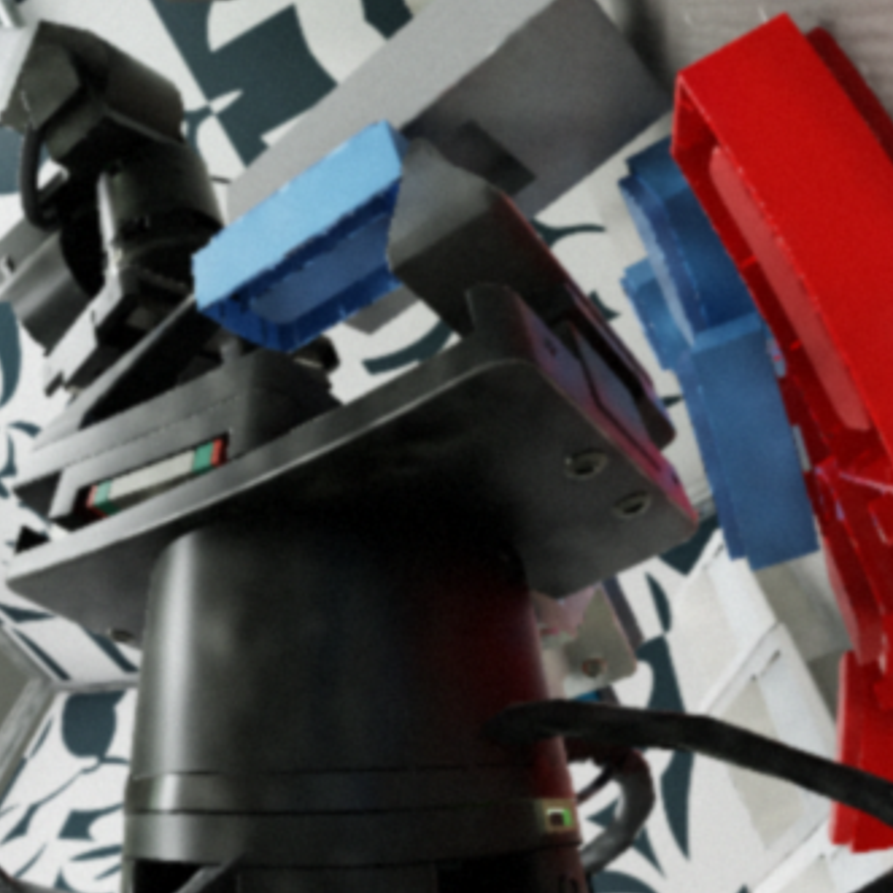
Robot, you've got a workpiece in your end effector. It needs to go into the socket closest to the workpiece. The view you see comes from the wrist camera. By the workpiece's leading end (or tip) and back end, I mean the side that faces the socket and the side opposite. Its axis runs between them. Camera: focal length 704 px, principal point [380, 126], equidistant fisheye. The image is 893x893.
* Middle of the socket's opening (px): [414, 220]
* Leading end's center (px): [318, 207]
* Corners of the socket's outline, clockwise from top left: [291, 261], [469, 117], [537, 177], [370, 302]
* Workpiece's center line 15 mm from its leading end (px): [327, 249]
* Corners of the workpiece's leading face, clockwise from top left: [205, 240], [377, 116], [435, 173], [270, 282]
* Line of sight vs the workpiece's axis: 45°
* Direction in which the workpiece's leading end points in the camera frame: [-0.21, -0.61, 0.76]
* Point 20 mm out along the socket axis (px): [432, 274]
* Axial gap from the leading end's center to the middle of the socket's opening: 0.7 mm
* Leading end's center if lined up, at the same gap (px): [415, 222]
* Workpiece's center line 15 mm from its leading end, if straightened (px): [327, 249]
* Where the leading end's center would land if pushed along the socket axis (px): [318, 206]
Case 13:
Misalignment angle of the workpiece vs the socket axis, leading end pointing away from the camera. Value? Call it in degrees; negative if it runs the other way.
-1
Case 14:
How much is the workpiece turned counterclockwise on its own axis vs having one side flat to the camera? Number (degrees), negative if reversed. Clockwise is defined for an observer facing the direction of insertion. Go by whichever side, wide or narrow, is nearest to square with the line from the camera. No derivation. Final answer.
31
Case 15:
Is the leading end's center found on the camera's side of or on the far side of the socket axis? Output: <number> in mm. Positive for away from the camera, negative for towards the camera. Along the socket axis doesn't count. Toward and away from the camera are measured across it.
-15.4
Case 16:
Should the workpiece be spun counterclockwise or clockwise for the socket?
Counterclockwise
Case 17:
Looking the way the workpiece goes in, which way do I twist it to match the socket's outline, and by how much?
Counterclockwise, 6°
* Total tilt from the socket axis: 1°
